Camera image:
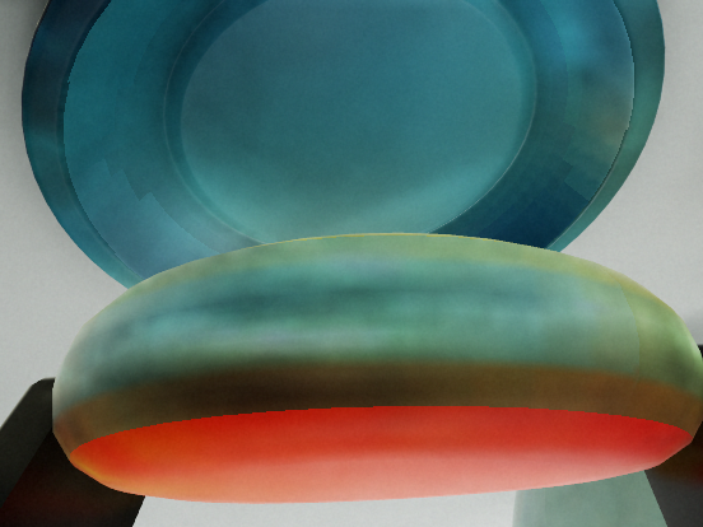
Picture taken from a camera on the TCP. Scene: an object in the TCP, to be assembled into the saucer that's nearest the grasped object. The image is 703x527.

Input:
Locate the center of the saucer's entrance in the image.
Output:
(364, 190)

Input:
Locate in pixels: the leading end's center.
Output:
(387, 339)

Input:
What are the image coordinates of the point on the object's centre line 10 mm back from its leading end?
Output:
(388, 411)

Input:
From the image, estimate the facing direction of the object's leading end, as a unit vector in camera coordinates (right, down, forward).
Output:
[-0.03, -0.92, 0.40]

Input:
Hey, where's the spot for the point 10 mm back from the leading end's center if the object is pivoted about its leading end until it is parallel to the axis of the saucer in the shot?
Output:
(398, 406)

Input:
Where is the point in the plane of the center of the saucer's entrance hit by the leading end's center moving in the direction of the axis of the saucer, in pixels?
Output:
(364, 191)

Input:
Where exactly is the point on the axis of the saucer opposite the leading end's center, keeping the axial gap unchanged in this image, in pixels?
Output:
(388, 339)

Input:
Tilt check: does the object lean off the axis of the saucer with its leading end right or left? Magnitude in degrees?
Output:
7 degrees right

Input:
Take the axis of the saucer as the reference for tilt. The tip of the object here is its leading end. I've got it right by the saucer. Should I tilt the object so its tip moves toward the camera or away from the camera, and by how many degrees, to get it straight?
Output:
Tip away from the camera, 10°

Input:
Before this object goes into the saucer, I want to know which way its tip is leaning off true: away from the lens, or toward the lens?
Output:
Toward the lens
